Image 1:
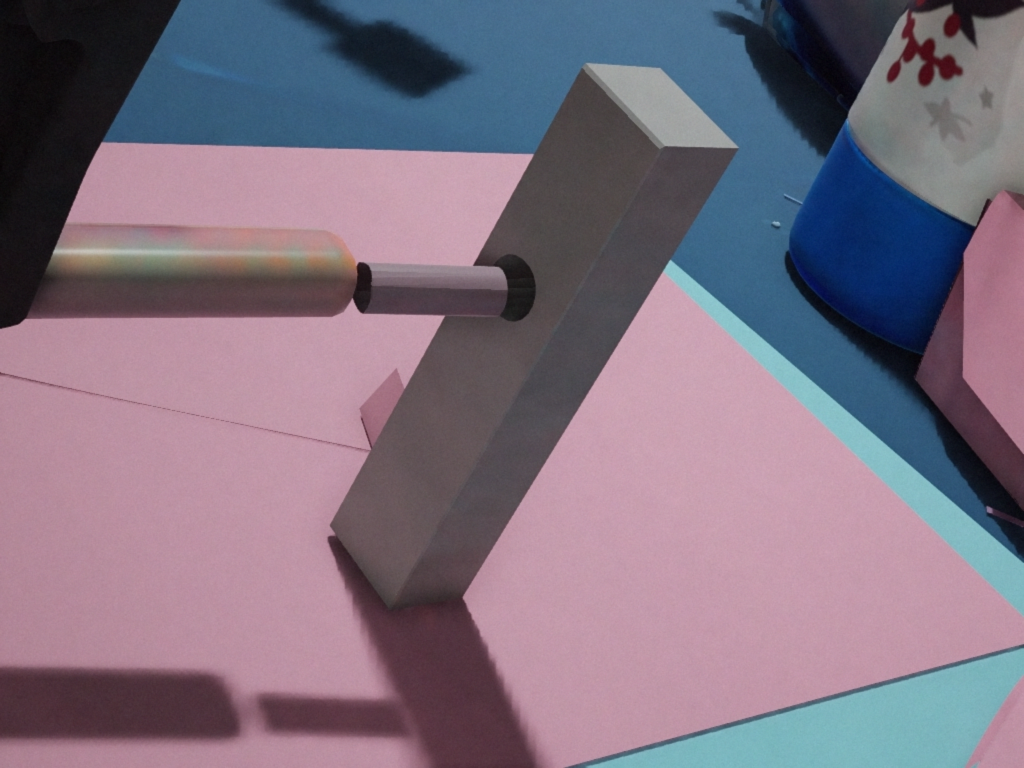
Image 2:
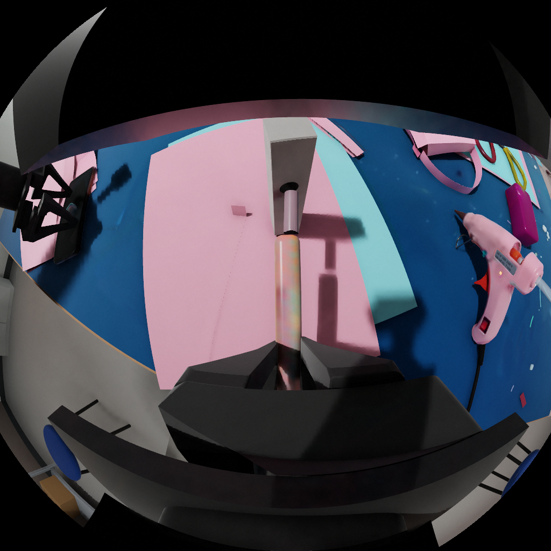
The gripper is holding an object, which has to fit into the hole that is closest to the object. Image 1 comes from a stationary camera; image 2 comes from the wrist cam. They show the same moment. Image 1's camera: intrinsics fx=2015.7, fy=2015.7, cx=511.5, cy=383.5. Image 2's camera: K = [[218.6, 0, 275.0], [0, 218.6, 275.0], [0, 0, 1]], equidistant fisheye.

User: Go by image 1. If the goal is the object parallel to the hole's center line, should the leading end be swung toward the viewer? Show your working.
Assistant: If it were straight, the object would be seen about 46° from end-on
It's seen about 60° from end-on
Its rear end leans 60 - 46 = 14° away from the viewer, so its leading end points toward the viewer
Answer: no
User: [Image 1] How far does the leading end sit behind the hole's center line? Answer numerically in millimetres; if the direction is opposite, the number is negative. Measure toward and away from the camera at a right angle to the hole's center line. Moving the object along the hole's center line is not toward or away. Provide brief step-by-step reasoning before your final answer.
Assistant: Image 1: leading end at (496, 291), hole at (511, 287)
Image 2: leading end at (291, 193), hole at (289, 187)
Let g be the gap along the axis, d the offset away from image 1's camera, and s the offset downward in image 1
s ≈ 0.6 mm
In image 1 it looks 2.7 mm out along the axis: 0.72 g + 0.7 d = 2.7
In image 2 it looks 0.5 mm across the axis (right is positive): -0.87 d + 0.5 s = 0.5
Solving: g = 4.0 mm, d = -0.2 mm
Answer: -0.2
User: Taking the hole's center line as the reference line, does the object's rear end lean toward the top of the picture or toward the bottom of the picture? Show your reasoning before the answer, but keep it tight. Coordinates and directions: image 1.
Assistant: Leading end at (496, 291)
50 mm back along its center line: (230, 290)
If it were straight, that would be at (269, 301)
The difference has a component of 13.4 px toward the top of the picture
At about 6.22 px/mm, that's 13.4 / 6.22 = 2.2 mm
Its rear end leans asin(2.2 / 50) = 3° that way, so its leading end points toward the bottom of the picture
Answer: up
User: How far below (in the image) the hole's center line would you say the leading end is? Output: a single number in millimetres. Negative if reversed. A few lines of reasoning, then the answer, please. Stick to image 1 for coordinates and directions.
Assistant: Leading end at (496, 291), hole at (511, 287)
Gap along the axis ≈ 4.0 mm
Pushed straight in, it lands at (512, 291)
Its miss has a component of 3.2 px toward the bottom of the picture
Scale that way ≈ 5.65 px/mm
Offset = 3.2 / 5.65 = 0.6 mm
Answer: 0.6
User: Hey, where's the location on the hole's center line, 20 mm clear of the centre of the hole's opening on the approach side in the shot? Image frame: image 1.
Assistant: (427, 291)
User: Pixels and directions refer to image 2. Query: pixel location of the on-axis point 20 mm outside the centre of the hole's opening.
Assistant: (297, 214)
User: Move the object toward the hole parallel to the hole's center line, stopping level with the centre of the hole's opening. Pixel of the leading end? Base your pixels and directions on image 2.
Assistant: (290, 187)
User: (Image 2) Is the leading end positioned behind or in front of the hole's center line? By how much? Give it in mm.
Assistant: 0.3 mm behind
